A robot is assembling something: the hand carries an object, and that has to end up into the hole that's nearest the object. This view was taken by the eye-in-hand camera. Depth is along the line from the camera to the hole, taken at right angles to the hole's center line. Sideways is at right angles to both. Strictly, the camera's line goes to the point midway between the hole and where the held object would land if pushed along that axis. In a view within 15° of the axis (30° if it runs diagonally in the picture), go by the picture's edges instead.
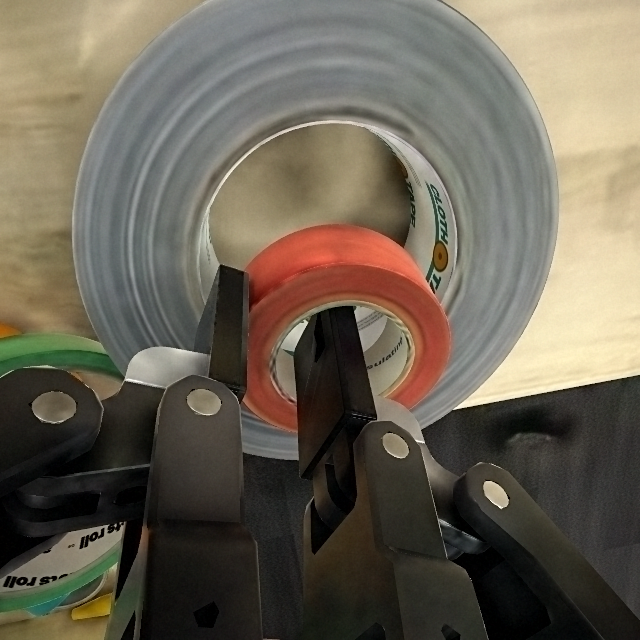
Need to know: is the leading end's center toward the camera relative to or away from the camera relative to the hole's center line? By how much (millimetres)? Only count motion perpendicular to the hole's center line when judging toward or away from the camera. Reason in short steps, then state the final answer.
Leading end at [329, 317], hole at [331, 263]
Gap along the axis ≈ 15.0 mm
Pushed straight in, it lands at [321, 297]
Its miss has a component of 26.4 px away from the camera
Scale that way ≈ 3.21 px/mm
Offset = 26.4 / 3.21 = 8.2 mm
So: Away, 8.2 mm
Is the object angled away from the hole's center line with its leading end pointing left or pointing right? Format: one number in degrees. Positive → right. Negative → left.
6
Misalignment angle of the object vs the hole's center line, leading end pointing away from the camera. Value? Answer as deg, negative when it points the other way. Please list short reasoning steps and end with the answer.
Leading end at [329, 317]
10 mm back along its center line: [335, 339]
If it were straight, that would be at [336, 332]
The difference has a component of 6.7 px away from the camera
At about 3.57 px/mm, that's 6.7 / 3.57 = 1.9 mm
Its back end leans asin(1.9 / 10) = 11° that way, so its leading end points toward the camera
So: -11
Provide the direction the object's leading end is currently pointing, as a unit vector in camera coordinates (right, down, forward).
[-0.12, -0.58, 0.81]
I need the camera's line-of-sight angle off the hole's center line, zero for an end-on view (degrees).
19 degrees
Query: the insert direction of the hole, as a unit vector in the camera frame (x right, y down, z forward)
[-0.14, -0.39, 0.91]
